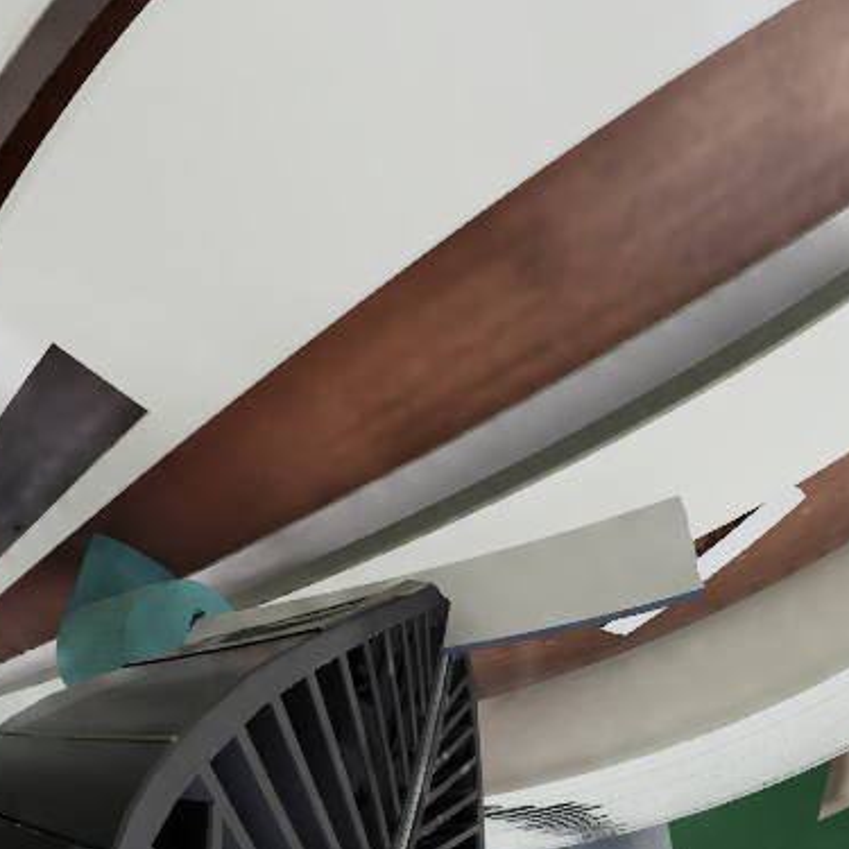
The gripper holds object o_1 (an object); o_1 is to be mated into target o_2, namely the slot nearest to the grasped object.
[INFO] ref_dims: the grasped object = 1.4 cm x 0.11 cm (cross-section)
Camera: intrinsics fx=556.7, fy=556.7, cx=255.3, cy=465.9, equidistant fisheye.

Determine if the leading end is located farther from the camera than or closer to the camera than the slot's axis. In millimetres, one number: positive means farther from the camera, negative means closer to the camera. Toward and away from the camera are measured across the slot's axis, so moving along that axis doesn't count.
-5.0
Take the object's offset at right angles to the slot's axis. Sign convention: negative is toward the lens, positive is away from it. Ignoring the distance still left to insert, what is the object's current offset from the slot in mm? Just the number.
-5.0
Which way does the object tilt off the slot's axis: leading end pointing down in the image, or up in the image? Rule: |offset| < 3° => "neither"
neither
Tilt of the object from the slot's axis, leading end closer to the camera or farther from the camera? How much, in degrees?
Closer, 7.7°
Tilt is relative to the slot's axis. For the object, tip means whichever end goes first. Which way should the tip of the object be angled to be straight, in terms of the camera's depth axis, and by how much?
Away from the camera, 7.7°
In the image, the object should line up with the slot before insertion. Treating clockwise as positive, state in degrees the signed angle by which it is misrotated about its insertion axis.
+21.3°
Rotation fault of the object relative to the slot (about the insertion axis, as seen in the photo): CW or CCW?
CW
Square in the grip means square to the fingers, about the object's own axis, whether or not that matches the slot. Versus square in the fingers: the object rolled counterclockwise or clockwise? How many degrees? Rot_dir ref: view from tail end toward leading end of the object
Clockwise, 0.7°
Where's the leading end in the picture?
(179, 649)
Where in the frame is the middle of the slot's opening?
(188, 647)
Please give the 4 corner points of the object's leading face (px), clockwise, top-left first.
(197, 618), (201, 622), (159, 682), (155, 677)
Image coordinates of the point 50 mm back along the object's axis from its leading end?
(466, 601)
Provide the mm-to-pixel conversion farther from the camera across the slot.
4.8
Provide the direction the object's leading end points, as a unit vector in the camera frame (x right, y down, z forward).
[-0.72, 0.31, 0.63]
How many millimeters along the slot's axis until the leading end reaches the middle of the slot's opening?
5.1 mm
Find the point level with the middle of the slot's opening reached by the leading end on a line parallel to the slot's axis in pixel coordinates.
(164, 650)
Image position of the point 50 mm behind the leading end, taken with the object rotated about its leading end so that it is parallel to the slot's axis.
(438, 609)
